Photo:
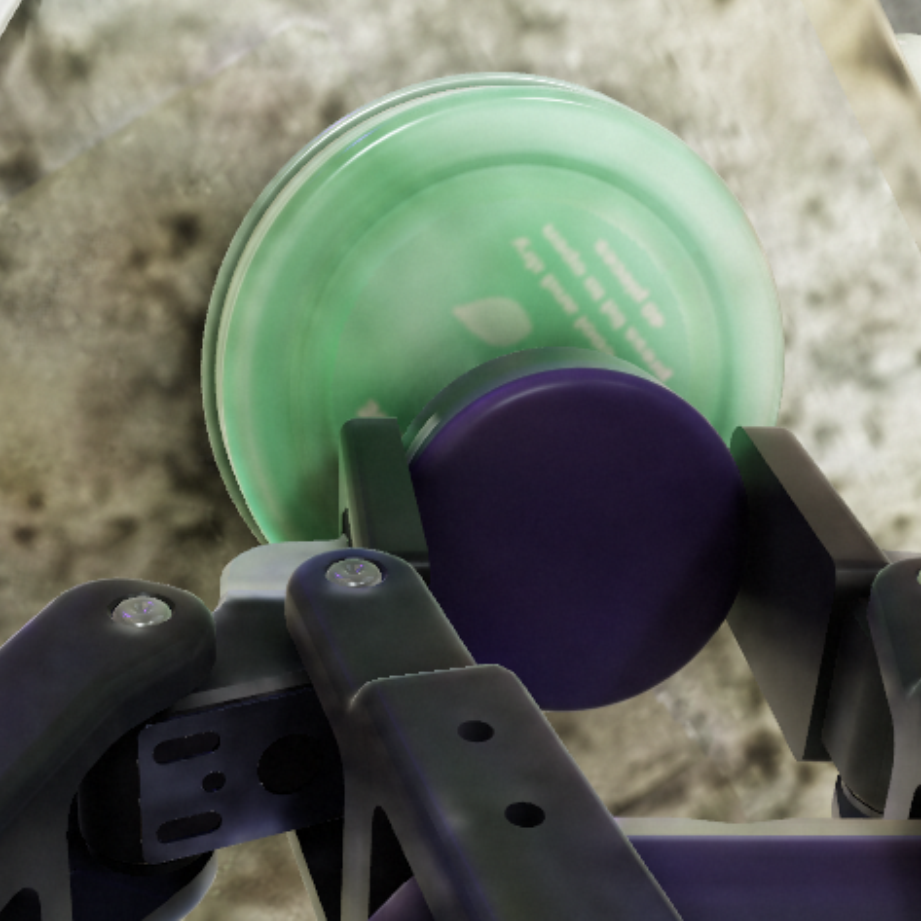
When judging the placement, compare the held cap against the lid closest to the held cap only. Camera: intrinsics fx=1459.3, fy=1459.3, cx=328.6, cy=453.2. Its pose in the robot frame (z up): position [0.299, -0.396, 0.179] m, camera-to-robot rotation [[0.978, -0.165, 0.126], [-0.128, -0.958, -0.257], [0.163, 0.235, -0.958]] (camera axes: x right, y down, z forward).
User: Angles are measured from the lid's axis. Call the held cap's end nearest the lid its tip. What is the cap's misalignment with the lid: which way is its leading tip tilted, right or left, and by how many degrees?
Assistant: Right, 5.8 degrees
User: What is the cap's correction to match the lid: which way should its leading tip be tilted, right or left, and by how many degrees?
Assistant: Left, 5.8 degrees
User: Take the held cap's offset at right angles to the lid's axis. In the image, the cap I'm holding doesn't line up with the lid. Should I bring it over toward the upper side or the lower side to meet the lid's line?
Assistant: upper
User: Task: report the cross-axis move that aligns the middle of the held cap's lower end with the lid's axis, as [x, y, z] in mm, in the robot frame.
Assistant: [-1.5, 14.7, 0.0]
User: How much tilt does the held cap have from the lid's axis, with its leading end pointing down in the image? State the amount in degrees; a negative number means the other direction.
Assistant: -1.3
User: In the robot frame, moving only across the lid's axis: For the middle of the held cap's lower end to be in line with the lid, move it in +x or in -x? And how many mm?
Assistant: 2 mm -x
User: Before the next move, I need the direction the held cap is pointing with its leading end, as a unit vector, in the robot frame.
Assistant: [0.10, 0.01, -0.99]
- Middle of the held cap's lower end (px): (547, 510)
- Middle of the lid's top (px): (515, 387)
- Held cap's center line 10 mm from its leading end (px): (566, 536)
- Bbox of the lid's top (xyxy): [227, 88, 788, 659]
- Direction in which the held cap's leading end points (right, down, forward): [-0.06, -0.26, 0.96]
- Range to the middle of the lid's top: 17.5 cm
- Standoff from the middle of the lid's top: 3 mm
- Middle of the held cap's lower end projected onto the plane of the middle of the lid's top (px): (539, 503)
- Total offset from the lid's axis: 15 mm
